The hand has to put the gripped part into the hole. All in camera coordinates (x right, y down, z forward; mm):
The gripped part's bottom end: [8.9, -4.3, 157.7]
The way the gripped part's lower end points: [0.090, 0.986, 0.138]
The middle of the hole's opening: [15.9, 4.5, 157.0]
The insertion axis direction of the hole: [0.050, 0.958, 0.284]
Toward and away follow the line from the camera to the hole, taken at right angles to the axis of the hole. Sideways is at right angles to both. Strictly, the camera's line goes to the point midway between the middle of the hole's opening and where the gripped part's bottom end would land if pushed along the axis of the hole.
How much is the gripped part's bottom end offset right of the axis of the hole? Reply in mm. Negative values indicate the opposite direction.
-6.8

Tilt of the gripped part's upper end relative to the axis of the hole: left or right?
left

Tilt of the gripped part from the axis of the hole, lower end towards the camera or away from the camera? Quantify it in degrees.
8 degrees towards

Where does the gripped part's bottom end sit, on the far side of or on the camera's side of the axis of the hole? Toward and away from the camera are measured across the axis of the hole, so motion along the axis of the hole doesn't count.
far side
